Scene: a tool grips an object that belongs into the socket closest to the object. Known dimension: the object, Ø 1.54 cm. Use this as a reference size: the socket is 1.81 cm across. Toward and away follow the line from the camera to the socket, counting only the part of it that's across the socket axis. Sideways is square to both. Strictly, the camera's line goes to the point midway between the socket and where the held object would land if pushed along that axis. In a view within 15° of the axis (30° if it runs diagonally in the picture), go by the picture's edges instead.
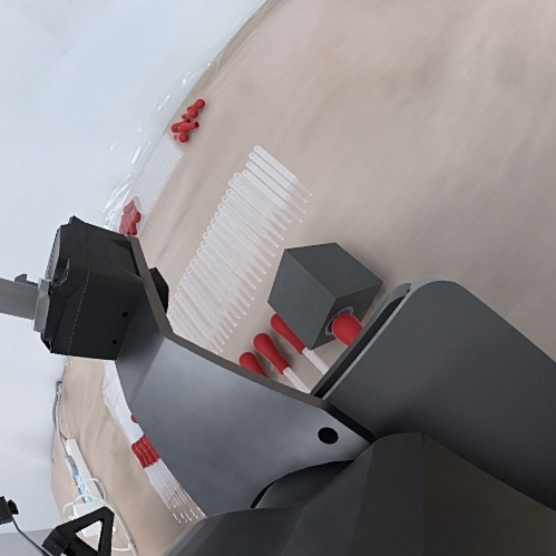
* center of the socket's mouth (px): (339, 321)
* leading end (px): (337, 318)
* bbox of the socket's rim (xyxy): [327, 308, 351, 332]
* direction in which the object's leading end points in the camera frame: [-0.60, -0.53, 0.60]
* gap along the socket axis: 0.9 mm
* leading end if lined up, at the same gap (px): (340, 322)
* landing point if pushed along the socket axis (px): (336, 317)
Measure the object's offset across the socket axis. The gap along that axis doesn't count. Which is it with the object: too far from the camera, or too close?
Too close to the camera, 7.3 mm.
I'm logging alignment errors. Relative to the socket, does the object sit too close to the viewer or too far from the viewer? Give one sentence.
It sits too close to the viewer.
